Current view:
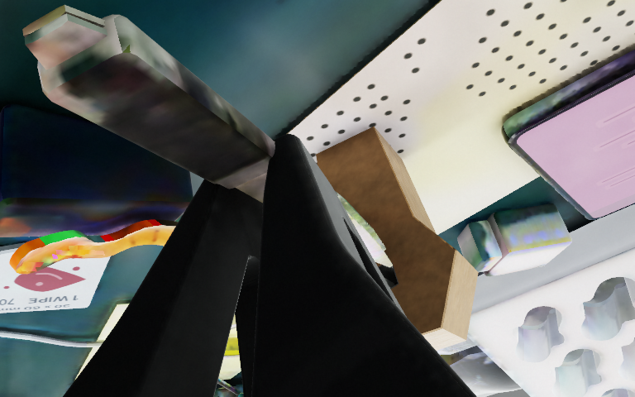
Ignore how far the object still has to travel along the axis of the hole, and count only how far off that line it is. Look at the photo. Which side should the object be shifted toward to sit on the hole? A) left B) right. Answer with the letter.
A
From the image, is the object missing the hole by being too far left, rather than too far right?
No
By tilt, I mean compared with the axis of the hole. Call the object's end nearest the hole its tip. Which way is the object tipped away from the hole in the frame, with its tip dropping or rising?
rising
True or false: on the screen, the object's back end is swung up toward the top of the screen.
False
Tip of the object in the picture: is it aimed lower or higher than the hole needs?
higher
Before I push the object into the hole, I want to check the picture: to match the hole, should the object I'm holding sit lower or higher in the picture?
lower
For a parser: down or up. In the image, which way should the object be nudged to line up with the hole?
down
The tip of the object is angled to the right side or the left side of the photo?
It is angled to the left side.
